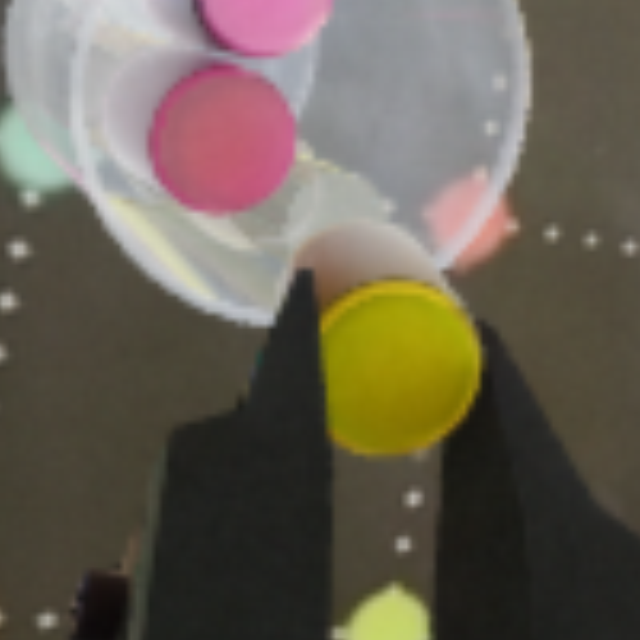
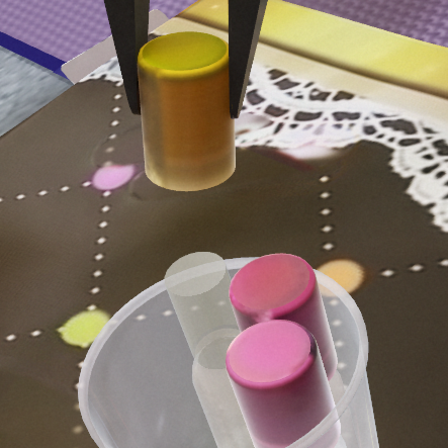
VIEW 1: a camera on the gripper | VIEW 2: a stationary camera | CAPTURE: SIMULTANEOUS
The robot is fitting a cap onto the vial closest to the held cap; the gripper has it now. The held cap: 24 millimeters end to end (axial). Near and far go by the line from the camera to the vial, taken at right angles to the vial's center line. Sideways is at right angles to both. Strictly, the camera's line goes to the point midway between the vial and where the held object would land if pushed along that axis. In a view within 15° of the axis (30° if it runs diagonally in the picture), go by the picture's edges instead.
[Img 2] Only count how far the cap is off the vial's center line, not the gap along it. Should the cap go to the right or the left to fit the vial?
It should go to the left.
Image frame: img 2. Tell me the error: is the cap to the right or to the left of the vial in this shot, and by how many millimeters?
To the right, 5.8 millimeters
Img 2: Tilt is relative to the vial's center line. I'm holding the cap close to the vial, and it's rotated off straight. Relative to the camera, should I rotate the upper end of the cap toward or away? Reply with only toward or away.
toward
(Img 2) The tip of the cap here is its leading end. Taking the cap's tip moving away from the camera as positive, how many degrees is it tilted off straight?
-3°
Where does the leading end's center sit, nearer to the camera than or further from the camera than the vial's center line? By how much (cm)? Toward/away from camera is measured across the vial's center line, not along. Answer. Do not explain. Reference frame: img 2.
Further, 0.33 cm
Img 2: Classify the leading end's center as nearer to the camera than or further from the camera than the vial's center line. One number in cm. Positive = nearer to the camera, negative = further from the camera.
-0.33
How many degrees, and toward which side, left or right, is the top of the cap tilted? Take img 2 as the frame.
13 degrees, right
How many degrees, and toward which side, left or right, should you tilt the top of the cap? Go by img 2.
13 degrees, left
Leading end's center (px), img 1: [358, 300]
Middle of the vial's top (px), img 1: [336, 227]
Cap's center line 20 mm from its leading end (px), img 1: [387, 359]
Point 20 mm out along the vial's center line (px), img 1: [403, 259]
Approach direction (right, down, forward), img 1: [-0.46, -0.09, 0.88]
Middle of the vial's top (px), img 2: [194, 273]
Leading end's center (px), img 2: [190, 166]
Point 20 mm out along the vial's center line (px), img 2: [167, 195]
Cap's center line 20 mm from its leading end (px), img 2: [185, 69]
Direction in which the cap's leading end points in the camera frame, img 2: [0.07, 0.79, 0.61]
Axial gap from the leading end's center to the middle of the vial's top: 2.21 cm
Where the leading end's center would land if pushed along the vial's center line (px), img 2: [219, 253]
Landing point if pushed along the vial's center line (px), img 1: [288, 260]
